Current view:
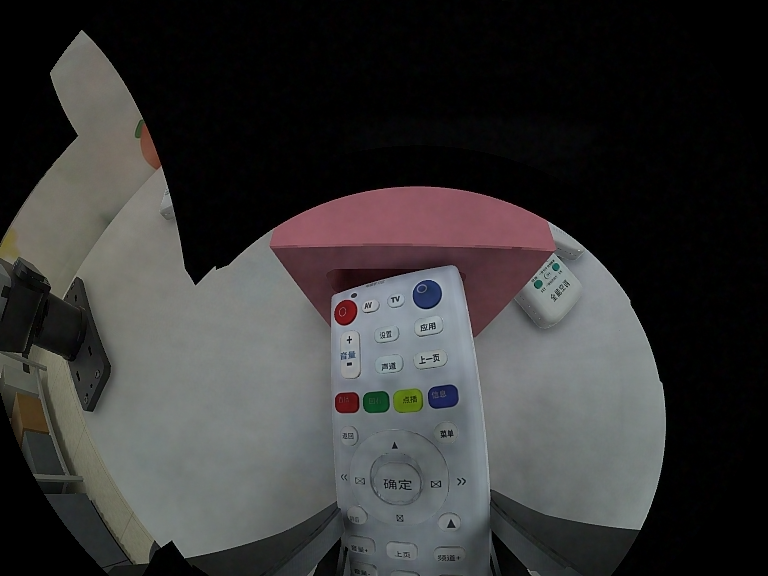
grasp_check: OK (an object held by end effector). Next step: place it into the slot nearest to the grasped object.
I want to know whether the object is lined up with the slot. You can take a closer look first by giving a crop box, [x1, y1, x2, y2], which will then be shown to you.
[210, 126, 660, 576]
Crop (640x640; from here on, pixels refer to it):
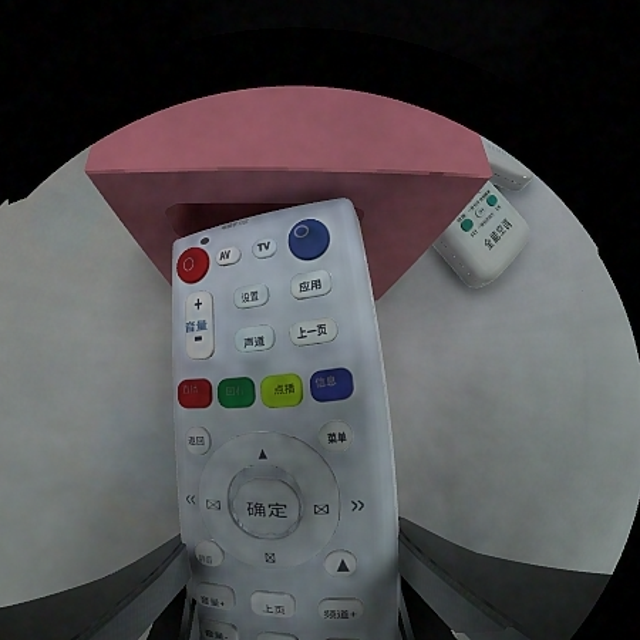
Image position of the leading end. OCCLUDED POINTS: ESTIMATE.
x=263, y=225
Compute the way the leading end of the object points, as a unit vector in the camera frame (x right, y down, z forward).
[-0.06, -0.90, 0.44]
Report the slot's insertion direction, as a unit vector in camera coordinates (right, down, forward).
[0.03, -0.91, 0.42]
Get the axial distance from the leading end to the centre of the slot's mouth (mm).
1.6
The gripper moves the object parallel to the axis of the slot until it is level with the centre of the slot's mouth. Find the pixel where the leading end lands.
x=263, y=220
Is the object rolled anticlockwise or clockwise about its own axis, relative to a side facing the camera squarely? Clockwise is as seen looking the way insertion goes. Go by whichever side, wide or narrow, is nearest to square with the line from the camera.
Anticlockwise
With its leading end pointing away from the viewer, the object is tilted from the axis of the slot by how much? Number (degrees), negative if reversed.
+1
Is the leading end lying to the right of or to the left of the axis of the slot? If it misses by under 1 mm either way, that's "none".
none
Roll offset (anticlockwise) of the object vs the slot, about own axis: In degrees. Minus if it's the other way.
+21
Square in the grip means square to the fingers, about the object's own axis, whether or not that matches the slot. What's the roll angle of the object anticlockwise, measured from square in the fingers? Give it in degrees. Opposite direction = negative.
+18
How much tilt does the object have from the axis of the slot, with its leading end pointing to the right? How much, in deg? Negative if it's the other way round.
-6
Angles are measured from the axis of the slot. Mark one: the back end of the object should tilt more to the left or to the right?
left
